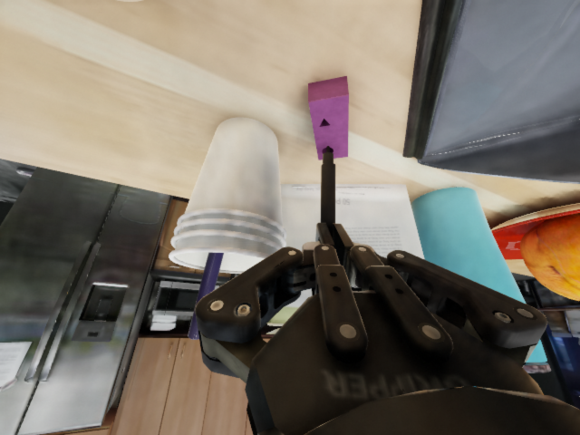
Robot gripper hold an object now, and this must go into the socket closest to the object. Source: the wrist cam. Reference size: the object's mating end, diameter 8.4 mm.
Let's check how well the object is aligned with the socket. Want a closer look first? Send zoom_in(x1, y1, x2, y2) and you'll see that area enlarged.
zoom_in(270, 100, 370, 200)
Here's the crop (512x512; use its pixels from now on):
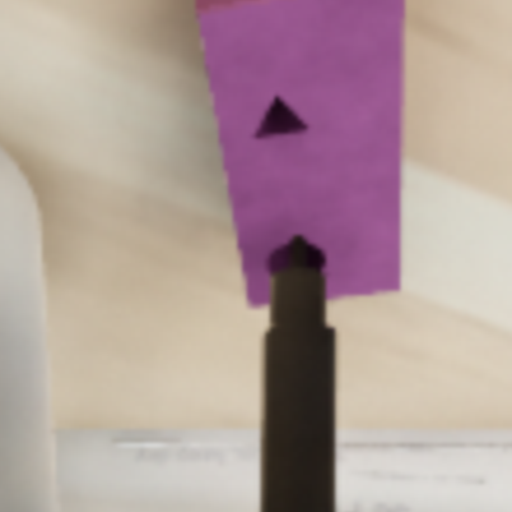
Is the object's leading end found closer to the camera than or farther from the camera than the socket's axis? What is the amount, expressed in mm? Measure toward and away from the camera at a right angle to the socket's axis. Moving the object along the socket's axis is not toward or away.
Closer, 9.4 mm
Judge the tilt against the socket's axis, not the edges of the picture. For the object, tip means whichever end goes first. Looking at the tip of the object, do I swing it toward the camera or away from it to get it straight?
Away
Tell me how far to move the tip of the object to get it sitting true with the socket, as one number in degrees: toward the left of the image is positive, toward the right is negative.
3°
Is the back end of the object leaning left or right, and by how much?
Left, 3°
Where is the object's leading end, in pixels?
[298, 235]
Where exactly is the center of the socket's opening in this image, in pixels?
[295, 262]
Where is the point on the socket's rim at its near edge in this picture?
[294, 242]
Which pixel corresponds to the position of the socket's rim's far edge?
[296, 281]
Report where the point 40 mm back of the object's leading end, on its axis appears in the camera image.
[296, 490]
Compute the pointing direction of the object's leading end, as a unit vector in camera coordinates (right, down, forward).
[0.03, -0.99, 0.11]
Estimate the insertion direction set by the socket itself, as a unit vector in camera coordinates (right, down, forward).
[0.03, -0.92, 0.40]
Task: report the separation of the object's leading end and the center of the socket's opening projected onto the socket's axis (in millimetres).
2.9 mm
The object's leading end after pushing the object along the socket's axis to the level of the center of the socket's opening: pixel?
[297, 221]
